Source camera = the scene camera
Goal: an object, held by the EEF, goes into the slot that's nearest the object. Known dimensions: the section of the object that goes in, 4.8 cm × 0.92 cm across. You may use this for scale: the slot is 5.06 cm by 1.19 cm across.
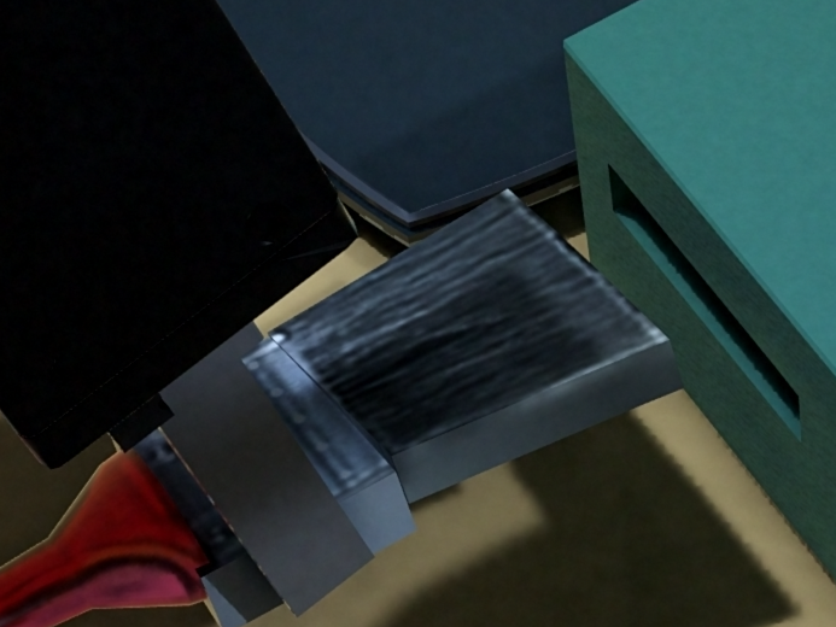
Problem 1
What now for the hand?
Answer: Twist the object 18° clockwise, as seen from its tail end. Move the object 9 mm down in the image and 3 mm farther from the camera. Then guide it straight in.

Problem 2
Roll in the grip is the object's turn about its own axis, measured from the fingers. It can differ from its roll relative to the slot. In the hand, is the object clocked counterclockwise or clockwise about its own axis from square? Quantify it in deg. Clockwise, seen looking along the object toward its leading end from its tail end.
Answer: 4° counterclockwise
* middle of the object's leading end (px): [595, 284]
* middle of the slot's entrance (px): [703, 300]
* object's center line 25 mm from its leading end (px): [445, 367]
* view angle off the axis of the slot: 73°
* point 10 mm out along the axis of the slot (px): [644, 332]
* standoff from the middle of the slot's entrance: 14 mm
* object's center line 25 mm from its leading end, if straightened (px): [445, 366]
